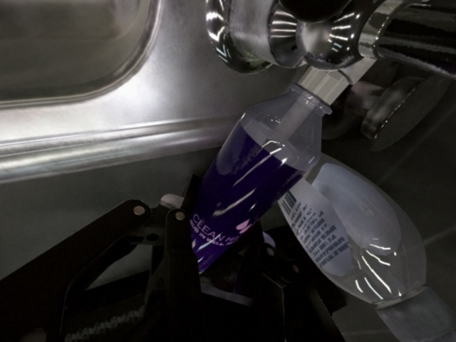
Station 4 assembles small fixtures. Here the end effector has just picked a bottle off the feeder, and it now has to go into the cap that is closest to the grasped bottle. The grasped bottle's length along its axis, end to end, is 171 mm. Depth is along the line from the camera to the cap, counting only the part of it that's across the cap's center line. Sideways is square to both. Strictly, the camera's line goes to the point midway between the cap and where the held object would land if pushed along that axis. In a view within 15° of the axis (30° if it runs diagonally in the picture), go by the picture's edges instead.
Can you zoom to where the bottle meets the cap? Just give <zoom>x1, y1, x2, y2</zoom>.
<zoom>220, 30, 400, 210</zoom>
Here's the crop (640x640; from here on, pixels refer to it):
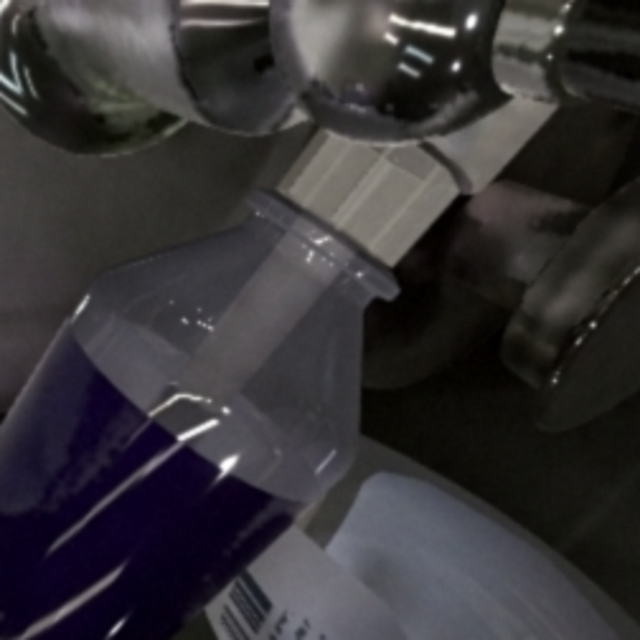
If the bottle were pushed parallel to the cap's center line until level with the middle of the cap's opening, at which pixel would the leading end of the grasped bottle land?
[403, 140]
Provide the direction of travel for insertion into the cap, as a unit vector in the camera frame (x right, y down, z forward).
[0.51, -0.69, -0.52]
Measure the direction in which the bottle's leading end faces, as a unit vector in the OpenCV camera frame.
[0.50, -0.70, -0.51]
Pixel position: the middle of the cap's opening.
[395, 140]
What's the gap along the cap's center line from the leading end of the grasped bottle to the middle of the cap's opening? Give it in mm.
1 mm
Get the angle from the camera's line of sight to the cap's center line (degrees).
80.5
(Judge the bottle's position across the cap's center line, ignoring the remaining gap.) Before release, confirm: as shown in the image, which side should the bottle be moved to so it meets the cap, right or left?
Left
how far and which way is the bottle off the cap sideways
1 mm right
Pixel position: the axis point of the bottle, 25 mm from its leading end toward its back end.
[255, 322]
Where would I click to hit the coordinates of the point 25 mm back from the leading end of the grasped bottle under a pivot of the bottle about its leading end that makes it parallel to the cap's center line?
[253, 320]
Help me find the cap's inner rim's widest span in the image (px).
160
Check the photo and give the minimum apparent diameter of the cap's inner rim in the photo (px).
35
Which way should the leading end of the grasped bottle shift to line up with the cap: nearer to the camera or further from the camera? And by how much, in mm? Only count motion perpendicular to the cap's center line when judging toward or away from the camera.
2 mm further
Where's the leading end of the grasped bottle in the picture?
[394, 150]
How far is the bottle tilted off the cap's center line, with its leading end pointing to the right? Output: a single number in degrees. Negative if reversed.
-0.9
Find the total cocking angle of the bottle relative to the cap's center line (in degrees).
1.0
